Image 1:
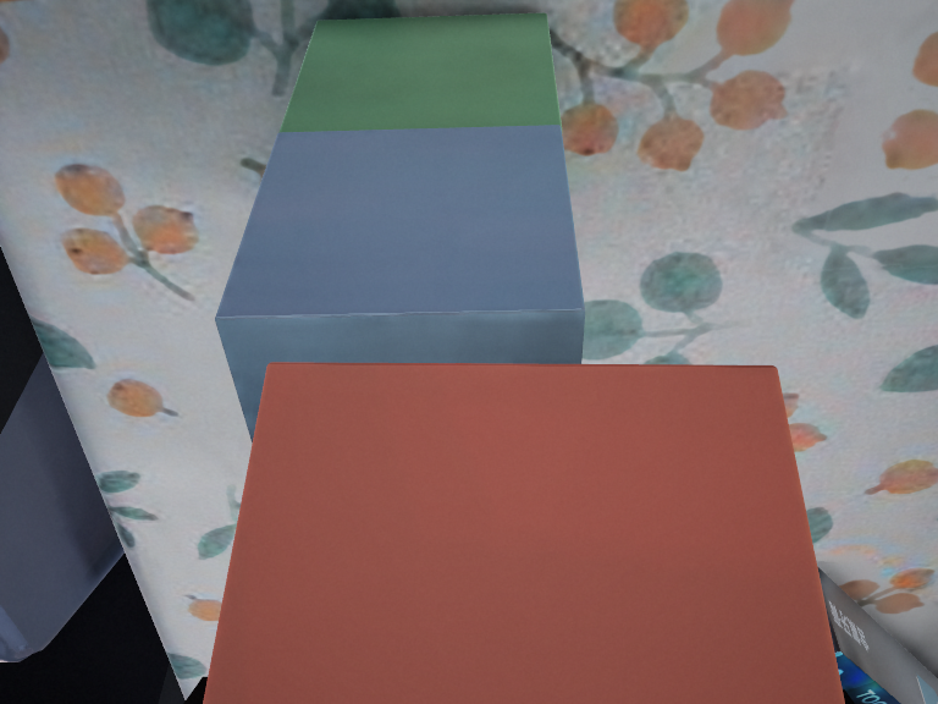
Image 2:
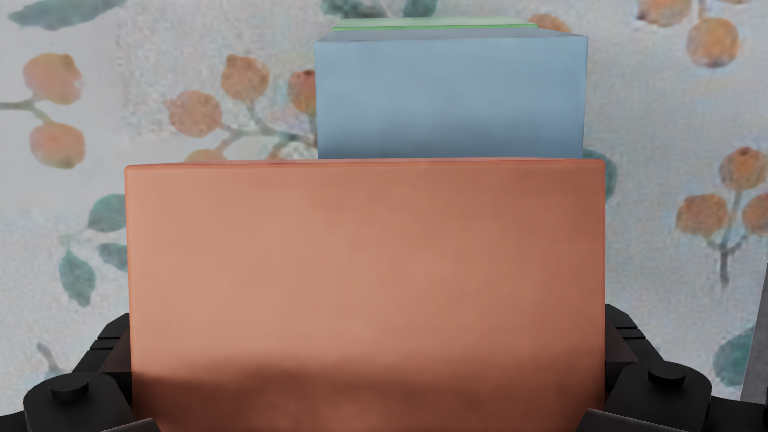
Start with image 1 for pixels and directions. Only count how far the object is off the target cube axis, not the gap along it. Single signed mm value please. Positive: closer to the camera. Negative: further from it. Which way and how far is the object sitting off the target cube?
26
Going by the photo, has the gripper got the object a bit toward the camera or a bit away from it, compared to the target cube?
A bit toward the camera, 26 mm.
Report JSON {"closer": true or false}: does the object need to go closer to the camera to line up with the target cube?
{"closer": false}
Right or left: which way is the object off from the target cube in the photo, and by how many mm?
Right, 20 mm
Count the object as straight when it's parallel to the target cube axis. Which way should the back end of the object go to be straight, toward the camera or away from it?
Toward the camera, by 12°.
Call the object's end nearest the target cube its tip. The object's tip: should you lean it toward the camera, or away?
away
